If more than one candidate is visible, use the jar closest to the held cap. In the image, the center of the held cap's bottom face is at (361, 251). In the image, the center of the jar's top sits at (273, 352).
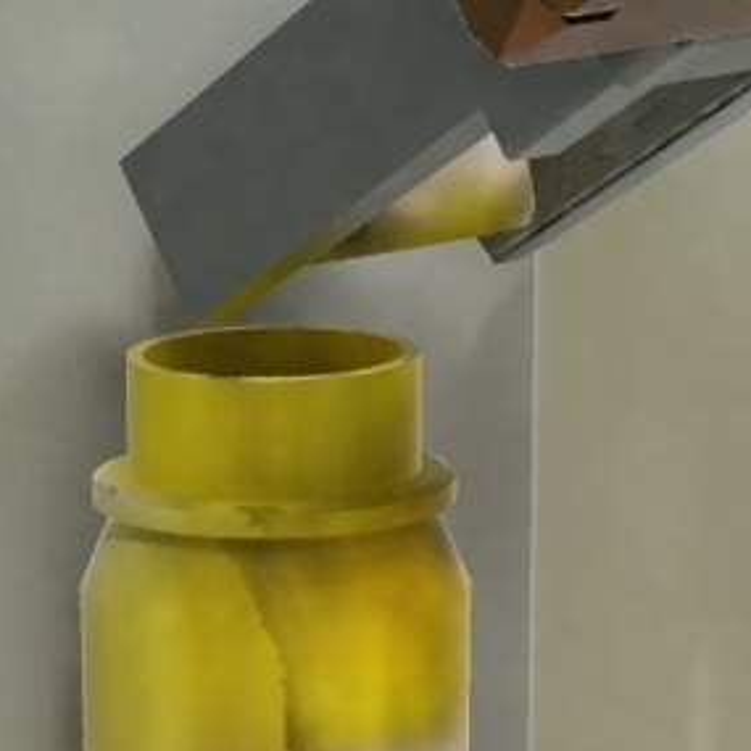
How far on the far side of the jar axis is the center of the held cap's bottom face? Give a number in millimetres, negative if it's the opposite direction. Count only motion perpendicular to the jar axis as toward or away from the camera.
+8.9
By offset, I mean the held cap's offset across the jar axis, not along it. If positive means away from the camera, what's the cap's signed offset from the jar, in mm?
+8.9 mm
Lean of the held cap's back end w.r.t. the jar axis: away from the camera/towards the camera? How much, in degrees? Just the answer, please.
away, 8 degrees
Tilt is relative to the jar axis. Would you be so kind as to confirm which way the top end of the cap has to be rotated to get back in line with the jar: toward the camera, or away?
Toward
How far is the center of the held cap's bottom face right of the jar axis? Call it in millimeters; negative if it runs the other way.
+7.9
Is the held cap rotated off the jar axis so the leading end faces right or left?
right
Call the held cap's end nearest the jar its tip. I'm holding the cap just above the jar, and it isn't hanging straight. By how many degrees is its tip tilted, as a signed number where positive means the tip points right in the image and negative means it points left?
8°
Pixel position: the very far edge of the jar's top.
(274, 324)
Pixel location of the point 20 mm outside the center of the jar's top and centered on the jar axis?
(271, 121)
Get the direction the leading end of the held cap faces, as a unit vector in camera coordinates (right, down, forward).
[0.16, 0.97, 0.20]
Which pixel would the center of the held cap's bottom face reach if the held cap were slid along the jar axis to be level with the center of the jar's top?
(361, 332)
